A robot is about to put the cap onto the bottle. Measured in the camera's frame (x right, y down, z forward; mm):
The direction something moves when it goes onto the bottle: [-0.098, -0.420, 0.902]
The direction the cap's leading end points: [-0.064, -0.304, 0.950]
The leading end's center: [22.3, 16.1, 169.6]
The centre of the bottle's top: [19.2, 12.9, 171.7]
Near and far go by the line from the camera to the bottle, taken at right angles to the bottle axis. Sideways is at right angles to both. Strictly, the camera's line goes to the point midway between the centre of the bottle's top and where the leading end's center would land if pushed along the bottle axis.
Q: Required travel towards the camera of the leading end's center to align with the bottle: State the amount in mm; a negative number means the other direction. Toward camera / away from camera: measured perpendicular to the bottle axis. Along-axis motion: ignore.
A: 2.9
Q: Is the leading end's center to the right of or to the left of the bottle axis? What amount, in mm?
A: Right, 1.8 mm
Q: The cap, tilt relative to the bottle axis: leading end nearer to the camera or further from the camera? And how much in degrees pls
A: Further, 7.4°
